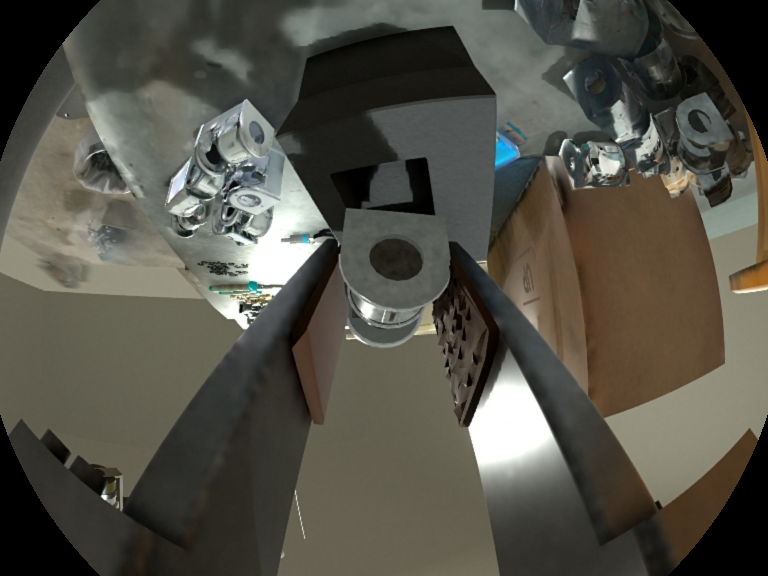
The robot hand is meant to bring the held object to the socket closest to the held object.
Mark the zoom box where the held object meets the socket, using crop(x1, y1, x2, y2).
crop(300, 120, 630, 450)
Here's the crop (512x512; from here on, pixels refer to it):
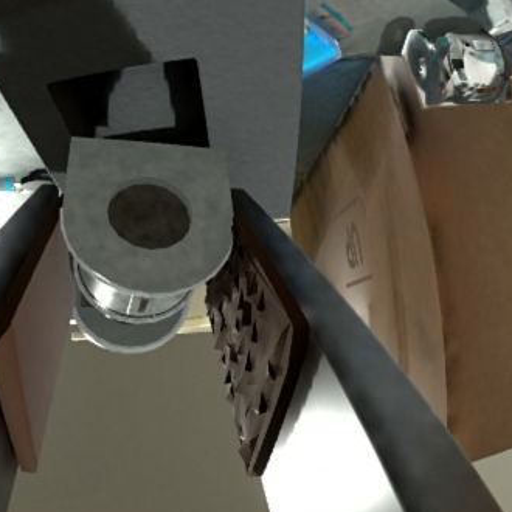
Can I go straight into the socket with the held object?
Not yet. Twist the held object 19 degrees counterclockwise, as seen from its tail end. Then push it straight in.
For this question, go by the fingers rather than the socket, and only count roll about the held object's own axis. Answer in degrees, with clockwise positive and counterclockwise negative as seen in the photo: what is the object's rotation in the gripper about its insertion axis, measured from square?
+5°
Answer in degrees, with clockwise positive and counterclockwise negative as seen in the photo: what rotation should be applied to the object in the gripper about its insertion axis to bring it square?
-5°
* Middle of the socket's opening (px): (139, 134)
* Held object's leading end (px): (137, 199)
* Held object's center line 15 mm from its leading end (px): (137, 262)
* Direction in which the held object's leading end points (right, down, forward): [0.02, -0.89, 0.45]
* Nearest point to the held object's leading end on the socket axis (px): (137, 198)
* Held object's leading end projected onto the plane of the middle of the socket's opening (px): (140, 135)
